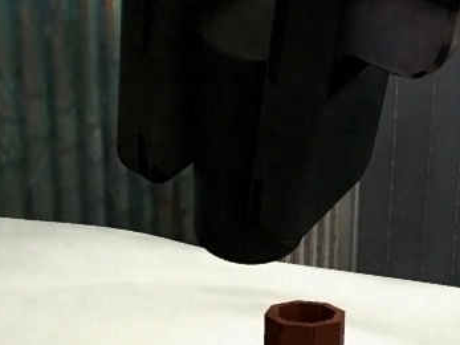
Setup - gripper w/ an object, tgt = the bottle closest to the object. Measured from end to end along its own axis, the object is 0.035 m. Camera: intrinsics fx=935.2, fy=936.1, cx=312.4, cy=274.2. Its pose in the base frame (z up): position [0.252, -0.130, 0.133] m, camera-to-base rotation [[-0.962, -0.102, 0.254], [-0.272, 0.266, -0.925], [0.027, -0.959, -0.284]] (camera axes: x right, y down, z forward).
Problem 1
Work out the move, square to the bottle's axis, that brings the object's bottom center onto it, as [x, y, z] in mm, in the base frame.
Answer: [-8.6, -2.1, 0.0]
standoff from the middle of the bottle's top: 13.4 mm
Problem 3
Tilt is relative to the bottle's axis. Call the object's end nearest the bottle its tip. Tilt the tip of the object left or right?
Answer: Right
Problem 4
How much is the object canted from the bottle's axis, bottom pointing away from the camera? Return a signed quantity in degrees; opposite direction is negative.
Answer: 29
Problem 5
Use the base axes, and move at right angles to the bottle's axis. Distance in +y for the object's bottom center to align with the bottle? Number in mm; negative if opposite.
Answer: -2.1
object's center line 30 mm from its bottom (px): (259, 56)
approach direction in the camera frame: [-0.03, 0.96, 0.28]
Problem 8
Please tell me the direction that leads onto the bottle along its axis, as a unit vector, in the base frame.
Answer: [0.00, 0.00, -1.00]
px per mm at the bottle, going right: 6.4
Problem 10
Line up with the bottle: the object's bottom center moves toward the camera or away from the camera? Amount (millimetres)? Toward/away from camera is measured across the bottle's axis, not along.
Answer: toward, 0.6 mm
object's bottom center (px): (248, 226)
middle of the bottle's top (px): (305, 312)
